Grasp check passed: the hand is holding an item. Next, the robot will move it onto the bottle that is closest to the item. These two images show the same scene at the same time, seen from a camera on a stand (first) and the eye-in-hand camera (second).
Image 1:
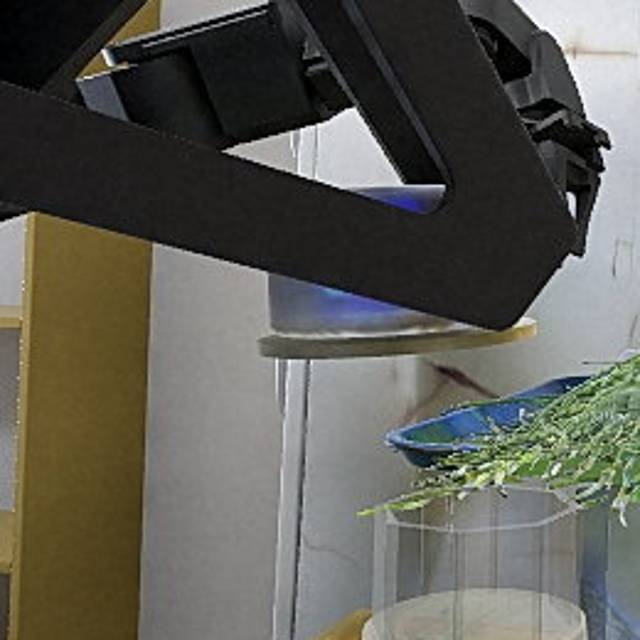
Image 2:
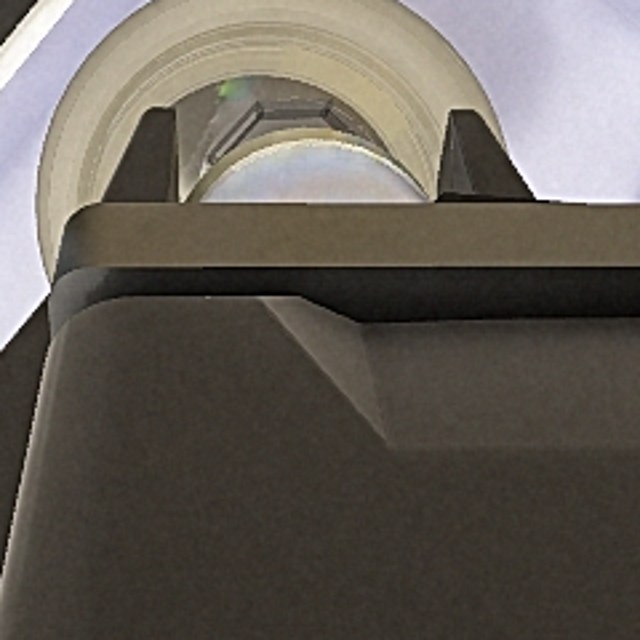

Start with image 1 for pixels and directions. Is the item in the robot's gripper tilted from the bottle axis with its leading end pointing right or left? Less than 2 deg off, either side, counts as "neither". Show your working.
Leading end at (401, 341)
10 mm back along its center line: (397, 259)
If it were straight, that would be at (403, 259)
The difference has a component of 5.5 px left
At about 8.45 px/mm, that's 5.5 / 8.45 = 0.7 mm
Its back end leans asin(0.7 / 10) = 4° that way, so its leading end points right
So: right

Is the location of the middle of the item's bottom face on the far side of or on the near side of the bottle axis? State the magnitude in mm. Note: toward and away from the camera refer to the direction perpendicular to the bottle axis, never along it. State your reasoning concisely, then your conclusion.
Leading end at (401, 341), bottle at (478, 506)
Gap along the axis ≈ 20.5 mm
Pushed straight on, it lands at (397, 512)
Its miss has a component of 3.0 px to the near side
Scale that way ≈ 1.92 px/mm
Offset = 3.0 / 1.92 = 1.6 mm
So: near side, 1.6 mm

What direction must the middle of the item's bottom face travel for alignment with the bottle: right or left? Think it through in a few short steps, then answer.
Leading end at (401, 341), bottle at (478, 506)
Gap along the axis ≈ 20.5 mm
Pushed straight on, it lands at (397, 512)
Its miss has a component of 81.6 px left
Scale that way ≈ 8.37 px/mm
Offset = 81.6 / 8.37 = 9.7 mm
So: right
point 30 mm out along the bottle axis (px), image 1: (483, 264)
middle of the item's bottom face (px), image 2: (308, 267)
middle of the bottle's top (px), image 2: (298, 190)
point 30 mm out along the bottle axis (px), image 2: (310, 179)
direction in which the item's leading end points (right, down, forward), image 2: [-0.09, -0.12, 0.99]
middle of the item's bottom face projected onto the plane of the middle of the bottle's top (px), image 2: (300, 264)
